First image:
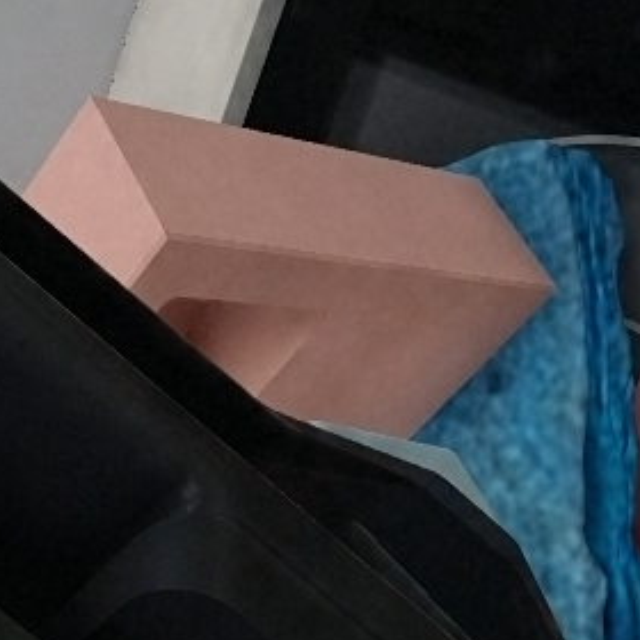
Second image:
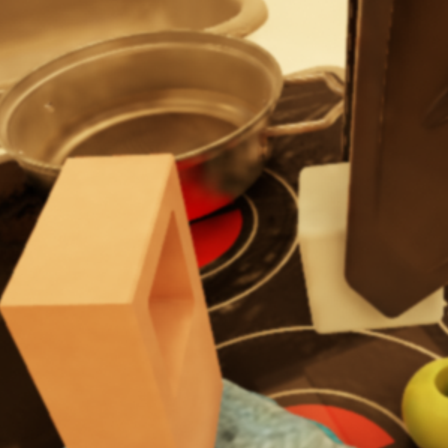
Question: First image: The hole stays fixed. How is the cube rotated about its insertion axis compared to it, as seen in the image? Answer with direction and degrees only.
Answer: clockwise 6 degrees

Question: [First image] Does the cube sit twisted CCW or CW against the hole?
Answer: It sits twisted 6° CW.

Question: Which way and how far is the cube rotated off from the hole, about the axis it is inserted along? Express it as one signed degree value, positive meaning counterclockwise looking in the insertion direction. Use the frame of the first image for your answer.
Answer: -6°

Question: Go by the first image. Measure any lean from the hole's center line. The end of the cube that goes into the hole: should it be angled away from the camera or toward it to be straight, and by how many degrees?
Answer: Toward the camera, 5°

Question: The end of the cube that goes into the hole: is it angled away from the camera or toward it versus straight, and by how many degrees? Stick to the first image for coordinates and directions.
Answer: Away from the camera, 5°

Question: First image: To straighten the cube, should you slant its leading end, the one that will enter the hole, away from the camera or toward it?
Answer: toward

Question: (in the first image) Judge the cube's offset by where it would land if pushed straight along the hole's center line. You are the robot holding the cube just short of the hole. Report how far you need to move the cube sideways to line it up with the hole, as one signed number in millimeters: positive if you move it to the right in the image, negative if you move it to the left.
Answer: -5 mm

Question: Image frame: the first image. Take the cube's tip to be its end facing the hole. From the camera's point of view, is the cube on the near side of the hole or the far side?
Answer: The near side.

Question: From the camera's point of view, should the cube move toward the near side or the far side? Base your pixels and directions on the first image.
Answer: Toward the far side.
